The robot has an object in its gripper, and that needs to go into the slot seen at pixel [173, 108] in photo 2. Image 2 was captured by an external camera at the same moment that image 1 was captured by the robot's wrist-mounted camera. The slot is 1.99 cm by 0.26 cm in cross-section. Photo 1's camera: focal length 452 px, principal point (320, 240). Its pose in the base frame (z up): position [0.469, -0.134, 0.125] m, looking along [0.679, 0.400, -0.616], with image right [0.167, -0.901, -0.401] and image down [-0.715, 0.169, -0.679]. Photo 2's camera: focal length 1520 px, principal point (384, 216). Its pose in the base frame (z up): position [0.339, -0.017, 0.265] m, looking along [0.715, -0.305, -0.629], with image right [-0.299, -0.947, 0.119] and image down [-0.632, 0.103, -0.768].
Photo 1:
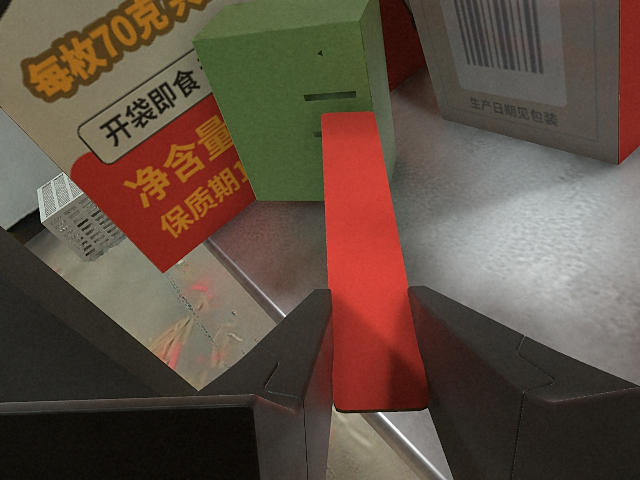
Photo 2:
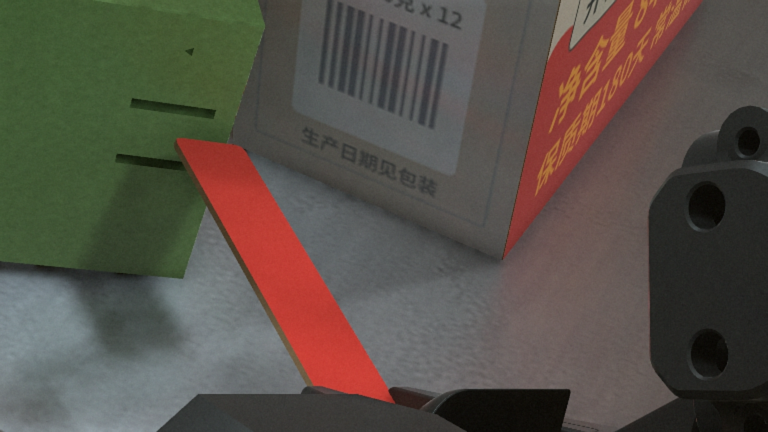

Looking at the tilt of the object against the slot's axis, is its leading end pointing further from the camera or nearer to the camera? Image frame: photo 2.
nearer
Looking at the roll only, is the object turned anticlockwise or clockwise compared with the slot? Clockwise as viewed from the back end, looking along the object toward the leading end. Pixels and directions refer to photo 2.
clockwise
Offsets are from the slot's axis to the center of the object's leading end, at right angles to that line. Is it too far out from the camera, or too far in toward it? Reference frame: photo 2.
Too far out from the camera, 6.0 mm.
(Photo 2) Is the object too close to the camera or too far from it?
Too far
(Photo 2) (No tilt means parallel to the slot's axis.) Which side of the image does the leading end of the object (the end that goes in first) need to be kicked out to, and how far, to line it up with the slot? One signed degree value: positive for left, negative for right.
-13°
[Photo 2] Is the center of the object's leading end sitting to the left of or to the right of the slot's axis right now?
right
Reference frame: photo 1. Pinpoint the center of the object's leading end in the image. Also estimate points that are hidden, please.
(347, 114)
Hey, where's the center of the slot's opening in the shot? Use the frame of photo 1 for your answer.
(329, 96)
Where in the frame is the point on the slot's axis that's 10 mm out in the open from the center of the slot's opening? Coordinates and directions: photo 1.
(323, 111)
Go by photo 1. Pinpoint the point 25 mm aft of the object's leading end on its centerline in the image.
(352, 157)
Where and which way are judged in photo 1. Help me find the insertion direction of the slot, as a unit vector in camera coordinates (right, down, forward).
[0.24, -0.73, 0.64]
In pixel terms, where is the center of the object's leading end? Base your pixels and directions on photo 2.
(207, 144)
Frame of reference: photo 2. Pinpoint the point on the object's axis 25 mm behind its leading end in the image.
(249, 216)
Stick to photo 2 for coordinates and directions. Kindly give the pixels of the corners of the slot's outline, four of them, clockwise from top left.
(132, 98), (216, 110), (213, 119), (129, 107)
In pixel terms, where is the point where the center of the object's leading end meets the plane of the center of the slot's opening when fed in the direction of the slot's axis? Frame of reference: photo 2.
(202, 124)
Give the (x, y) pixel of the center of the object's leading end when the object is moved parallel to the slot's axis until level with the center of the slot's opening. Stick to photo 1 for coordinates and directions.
(351, 102)
